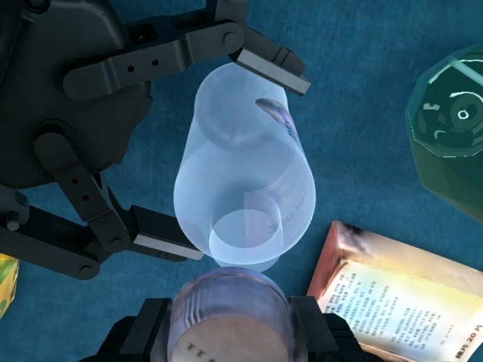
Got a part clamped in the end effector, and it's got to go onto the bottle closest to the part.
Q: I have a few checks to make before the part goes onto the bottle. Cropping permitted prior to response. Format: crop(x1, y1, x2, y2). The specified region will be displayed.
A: crop(90, 112, 340, 362)
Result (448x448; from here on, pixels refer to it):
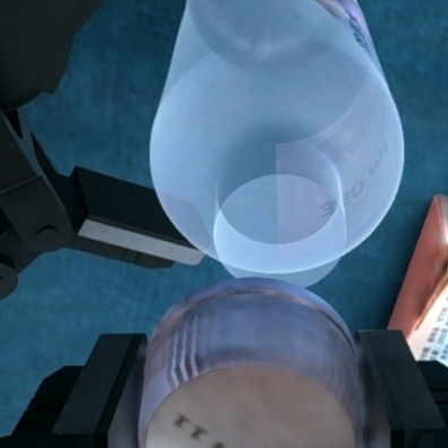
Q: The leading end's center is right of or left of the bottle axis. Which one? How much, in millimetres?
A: 5.8 mm left
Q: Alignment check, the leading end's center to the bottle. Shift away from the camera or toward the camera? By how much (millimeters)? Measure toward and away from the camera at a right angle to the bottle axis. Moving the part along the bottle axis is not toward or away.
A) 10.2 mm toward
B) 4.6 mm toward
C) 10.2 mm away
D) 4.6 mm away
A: B
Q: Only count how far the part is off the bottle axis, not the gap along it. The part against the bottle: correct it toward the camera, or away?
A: toward the camera
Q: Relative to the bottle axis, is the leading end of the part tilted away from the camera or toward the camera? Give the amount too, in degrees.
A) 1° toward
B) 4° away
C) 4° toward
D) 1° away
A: C
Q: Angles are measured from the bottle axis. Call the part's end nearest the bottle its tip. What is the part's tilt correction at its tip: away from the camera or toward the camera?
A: The tip needs 4° away from the camera.
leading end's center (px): (251, 363)
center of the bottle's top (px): (280, 234)
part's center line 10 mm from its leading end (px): (251, 408)
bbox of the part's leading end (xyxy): [145, 276, 355, 443]
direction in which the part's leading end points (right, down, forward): [-0.02, -0.43, 0.90]
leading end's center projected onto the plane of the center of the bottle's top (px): (250, 257)
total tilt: 4°
